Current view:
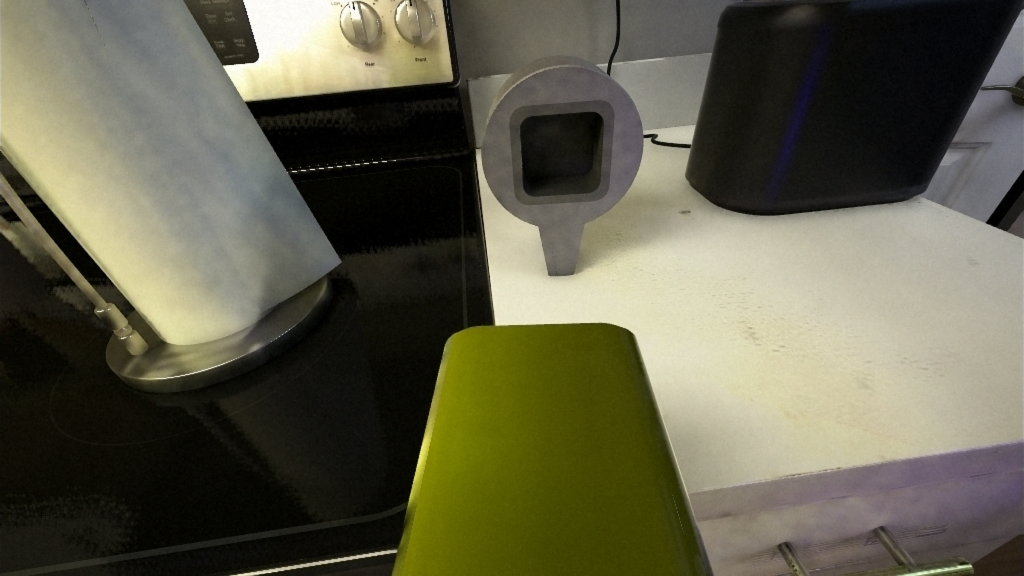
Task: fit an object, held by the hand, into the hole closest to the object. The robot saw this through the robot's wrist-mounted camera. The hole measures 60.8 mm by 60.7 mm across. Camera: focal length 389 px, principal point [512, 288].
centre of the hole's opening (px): [561, 156]
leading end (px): [540, 382]
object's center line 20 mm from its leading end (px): [543, 436]
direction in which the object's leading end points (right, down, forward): [0.03, -0.60, 0.80]
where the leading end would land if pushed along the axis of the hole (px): [528, 167]
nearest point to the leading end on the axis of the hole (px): [618, 366]

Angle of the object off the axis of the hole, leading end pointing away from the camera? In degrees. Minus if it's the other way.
-0.3

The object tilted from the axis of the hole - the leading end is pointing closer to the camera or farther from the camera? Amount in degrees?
0.3° closer

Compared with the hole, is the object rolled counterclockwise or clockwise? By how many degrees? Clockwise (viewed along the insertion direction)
0.7° clockwise

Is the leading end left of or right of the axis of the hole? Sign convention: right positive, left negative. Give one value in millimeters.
-26

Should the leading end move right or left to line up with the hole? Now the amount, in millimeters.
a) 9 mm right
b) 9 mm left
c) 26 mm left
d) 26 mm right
d

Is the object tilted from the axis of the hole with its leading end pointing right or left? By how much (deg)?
0.8° right

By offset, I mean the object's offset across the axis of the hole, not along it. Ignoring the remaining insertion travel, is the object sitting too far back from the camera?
Yes.
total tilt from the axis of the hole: 0.8°
